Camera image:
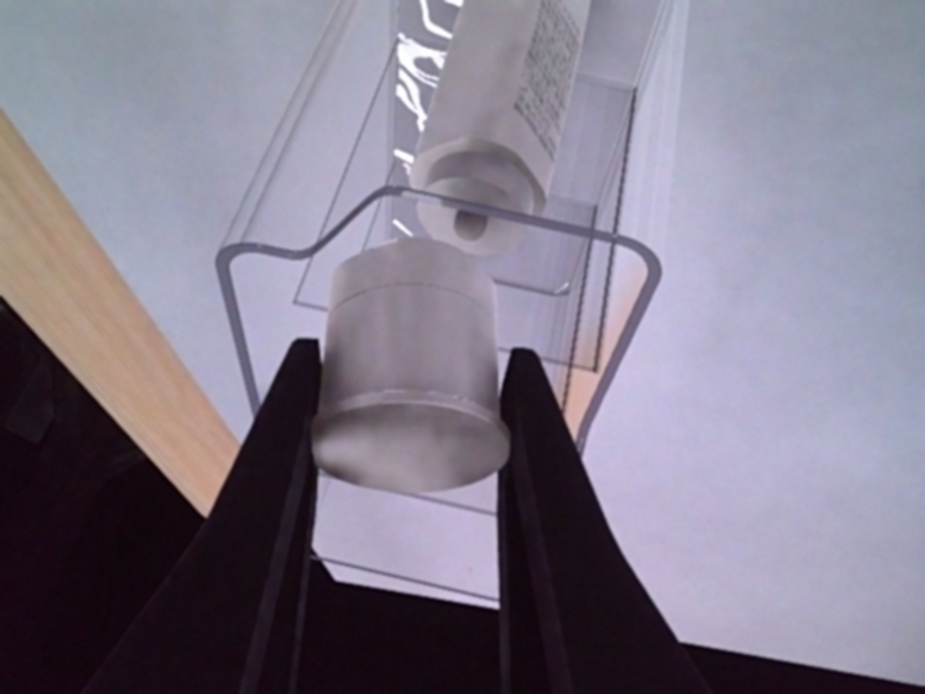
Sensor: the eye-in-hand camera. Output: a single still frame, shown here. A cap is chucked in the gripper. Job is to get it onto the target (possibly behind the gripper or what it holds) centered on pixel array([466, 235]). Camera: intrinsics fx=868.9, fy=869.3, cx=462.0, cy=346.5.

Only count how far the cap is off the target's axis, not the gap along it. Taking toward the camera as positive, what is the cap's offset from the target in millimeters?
7.8 mm
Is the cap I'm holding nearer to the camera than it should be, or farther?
It's nearer than it should be.
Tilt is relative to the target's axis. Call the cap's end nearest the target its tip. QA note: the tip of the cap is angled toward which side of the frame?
Left
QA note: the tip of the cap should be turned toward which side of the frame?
Right
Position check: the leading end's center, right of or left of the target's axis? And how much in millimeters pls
left, 5.6 mm
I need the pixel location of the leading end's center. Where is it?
[413, 290]
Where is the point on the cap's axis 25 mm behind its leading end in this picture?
[408, 444]
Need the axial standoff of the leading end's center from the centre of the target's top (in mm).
19.1 mm
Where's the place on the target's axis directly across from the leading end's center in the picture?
[441, 328]
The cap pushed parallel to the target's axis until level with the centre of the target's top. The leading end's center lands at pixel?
[442, 195]
